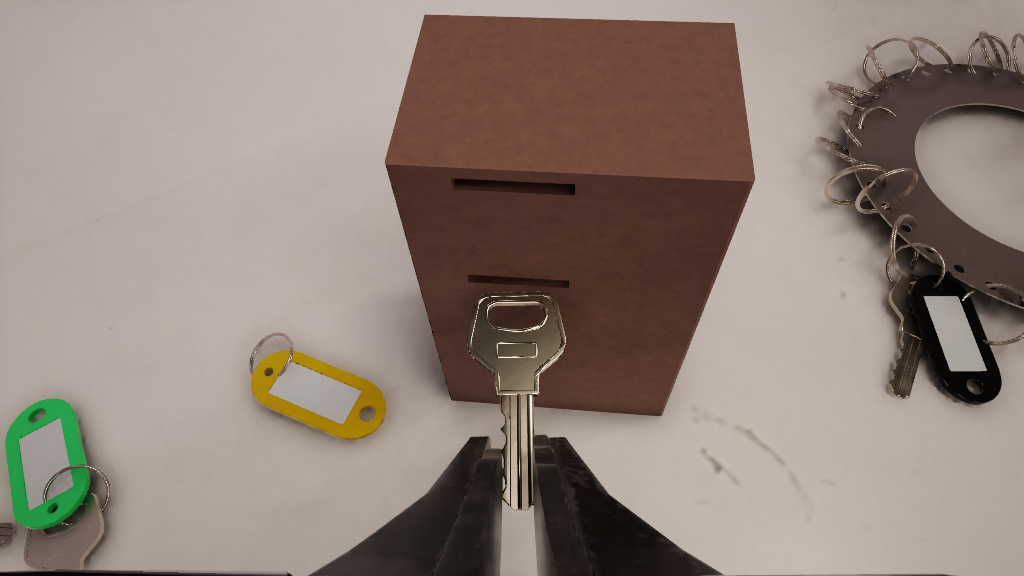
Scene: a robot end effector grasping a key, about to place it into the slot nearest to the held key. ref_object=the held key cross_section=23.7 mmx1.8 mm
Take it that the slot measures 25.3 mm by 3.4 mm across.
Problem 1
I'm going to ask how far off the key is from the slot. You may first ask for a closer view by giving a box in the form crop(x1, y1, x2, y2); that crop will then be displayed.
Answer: crop(340, 230, 670, 560)
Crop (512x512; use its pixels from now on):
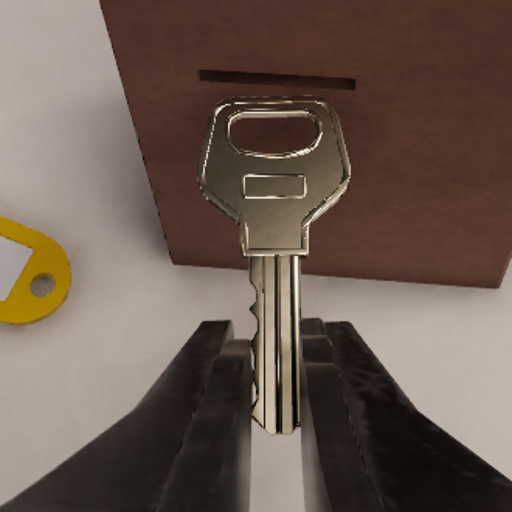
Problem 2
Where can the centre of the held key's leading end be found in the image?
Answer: (273, 98)
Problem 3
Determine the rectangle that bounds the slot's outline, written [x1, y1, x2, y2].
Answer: [196, 69, 355, 90]
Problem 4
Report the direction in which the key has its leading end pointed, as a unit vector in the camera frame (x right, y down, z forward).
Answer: [-0.01, -0.92, 0.39]
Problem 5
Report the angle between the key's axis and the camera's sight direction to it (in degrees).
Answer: 67
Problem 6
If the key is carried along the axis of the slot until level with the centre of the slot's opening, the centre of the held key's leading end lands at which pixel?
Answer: (274, 85)
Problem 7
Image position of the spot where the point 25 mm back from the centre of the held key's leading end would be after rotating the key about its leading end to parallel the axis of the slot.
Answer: (257, 241)
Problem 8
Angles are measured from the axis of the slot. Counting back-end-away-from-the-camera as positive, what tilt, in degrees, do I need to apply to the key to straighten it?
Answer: -10 degrees
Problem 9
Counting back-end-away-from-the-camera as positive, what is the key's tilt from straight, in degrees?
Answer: 10 degrees
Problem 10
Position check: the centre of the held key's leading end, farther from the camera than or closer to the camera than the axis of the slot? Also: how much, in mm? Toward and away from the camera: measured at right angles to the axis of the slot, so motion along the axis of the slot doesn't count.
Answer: 1.7 mm farther
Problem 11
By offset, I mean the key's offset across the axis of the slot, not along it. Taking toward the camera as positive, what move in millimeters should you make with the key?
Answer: 1.7 mm
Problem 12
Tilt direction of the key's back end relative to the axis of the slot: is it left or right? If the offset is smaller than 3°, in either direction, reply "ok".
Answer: Right
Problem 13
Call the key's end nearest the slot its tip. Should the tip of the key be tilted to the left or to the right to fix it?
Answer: The tip should be tilted to the right.
